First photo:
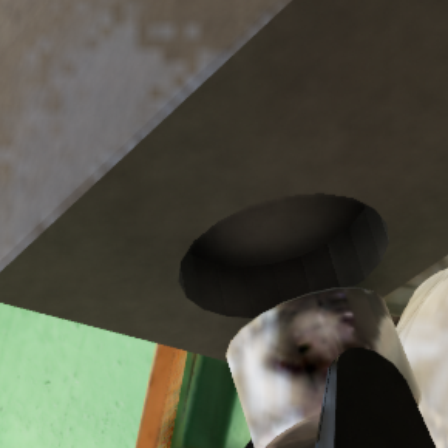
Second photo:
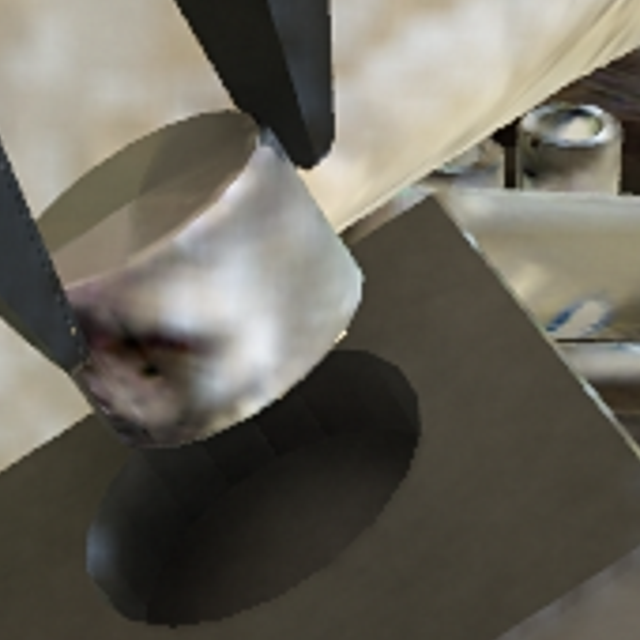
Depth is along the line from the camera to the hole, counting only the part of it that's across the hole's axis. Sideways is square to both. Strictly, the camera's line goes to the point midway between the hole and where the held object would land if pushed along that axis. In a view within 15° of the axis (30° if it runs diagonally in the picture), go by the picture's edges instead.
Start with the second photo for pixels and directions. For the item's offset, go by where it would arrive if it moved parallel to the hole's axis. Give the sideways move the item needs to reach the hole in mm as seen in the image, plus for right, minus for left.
-3.7 mm

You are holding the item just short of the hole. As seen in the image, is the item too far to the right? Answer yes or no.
Yes

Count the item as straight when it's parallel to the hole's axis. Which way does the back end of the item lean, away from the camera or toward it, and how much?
Away from the camera, 8 degrees.

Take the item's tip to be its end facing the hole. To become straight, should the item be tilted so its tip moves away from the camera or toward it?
It should be tilted so its tip moves away from the camera.

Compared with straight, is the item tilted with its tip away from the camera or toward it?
It's tilted with its tip toward the camera.

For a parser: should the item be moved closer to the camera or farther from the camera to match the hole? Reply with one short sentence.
It should be moved closer to the camera.

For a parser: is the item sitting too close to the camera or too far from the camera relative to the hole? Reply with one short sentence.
It is too far from the camera.
